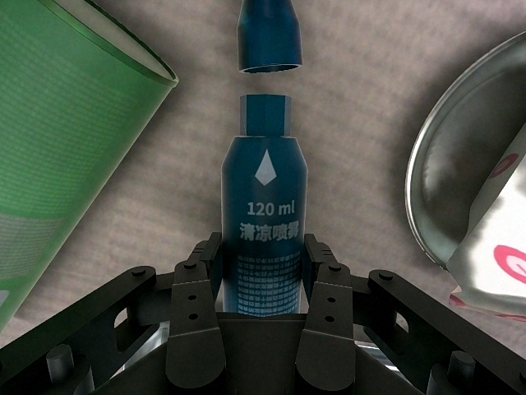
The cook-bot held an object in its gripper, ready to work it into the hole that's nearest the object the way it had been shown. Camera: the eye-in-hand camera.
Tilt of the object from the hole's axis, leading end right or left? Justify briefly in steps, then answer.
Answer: Leading end at (265, 97)
50 mm back along its center line: (263, 202)
If it were straight, that would be at (273, 199)
The difference has a component of 9.5 px left
At about 1.96 px/mm, that's 9.5 / 1.96 = 4.8 mm
Its tail end leans asin(4.8 / 50) = 6° that way, so its leading end points right
So: right

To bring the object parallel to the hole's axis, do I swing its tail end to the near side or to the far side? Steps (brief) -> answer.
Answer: Leading end at (265, 97)
50 mm back along its center line: (263, 202)
If it were straight, that would be at (273, 199)
The difference has a component of 3.0 px to the near side
At about 0.66 px/mm, that's 3.0 / 0.66 = 4.5 mm
Its tail end leans asin(4.5 / 50) = 5° that way, so its leading end points to the far side
So: far side

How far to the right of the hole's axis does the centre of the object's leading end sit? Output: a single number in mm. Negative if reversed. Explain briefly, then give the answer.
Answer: Leading end at (265, 97), hole at (270, 69)
Gap along the axis ≈ 11.7 mm
Pushed straight in, it lands at (263, 69)
Its miss has a component of 7.0 px left
Scale that way ≈ 2.23 px/mm
Offset = 7.0 / 2.23 = 3.1 mm
So: -3.1

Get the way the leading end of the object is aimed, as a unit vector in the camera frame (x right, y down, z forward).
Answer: [0.02, -0.97, -0.24]
